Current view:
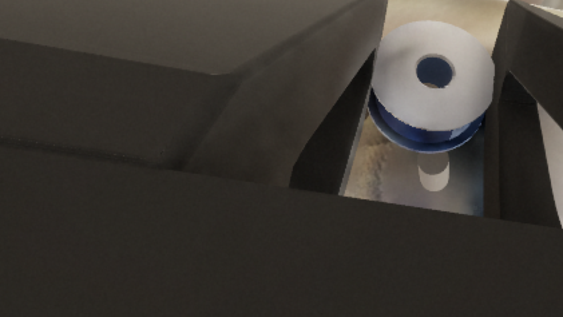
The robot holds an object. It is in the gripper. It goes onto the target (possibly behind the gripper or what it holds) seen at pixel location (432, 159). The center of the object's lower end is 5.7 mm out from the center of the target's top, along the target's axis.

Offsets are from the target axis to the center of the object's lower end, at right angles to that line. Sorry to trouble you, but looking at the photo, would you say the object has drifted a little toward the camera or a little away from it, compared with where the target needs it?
away
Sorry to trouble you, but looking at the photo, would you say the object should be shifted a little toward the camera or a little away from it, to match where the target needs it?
toward
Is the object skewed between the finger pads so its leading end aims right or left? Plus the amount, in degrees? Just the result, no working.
0°
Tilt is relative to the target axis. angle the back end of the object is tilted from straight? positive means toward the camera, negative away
-7°
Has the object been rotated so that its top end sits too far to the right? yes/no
yes
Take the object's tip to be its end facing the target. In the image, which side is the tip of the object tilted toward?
Left
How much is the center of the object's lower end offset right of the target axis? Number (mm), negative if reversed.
0
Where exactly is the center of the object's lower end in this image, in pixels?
(426, 97)
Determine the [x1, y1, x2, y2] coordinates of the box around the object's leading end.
[366, 48, 484, 153]
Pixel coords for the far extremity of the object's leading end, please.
(421, 48)
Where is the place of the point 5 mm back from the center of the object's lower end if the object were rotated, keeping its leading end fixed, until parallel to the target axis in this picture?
(425, 86)
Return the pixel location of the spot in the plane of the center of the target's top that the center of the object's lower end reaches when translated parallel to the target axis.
(427, 109)
